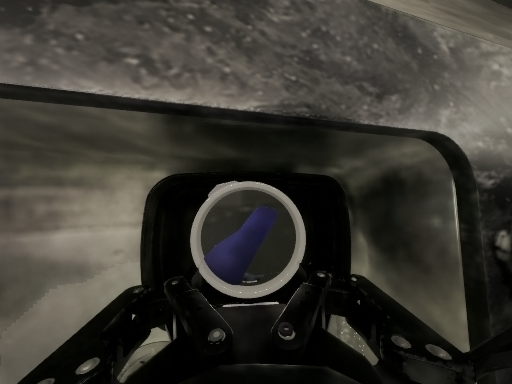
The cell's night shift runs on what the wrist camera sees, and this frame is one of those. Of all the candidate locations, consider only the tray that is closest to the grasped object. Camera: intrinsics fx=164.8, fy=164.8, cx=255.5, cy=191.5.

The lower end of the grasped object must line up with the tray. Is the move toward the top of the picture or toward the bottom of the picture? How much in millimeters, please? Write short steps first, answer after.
Leading end at [246, 239], tray at [262, 243]
Gap along the axis ≈ 32.8 mm
Pushed straight in, it lands at [241, 232]
Its miss has a component of 12.7 px toward the top of the picture
Scale that way ≈ 0.97 px/mm
Offset = 12.7 / 0.97 = 13.1 mm
Answer: Down, 13.1 mm

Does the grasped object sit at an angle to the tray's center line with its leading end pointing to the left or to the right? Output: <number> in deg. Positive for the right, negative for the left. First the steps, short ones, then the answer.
Leading end at [246, 239]
10 mm back along its center line: [246, 242]
If it were straight, that would be at [249, 241]
The difference has a component of 2.4 px to the left
At about 1.26 px/mm, that's 2.4 / 1.26 = 1.9 mm
Its rear end leans asin(1.9 / 10) = 11° that way, so its leading end points to the right
Answer: +11

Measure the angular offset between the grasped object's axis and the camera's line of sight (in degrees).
13 degrees

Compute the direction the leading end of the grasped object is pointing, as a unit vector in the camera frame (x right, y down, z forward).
[-0.04, 0.05, 1.00]
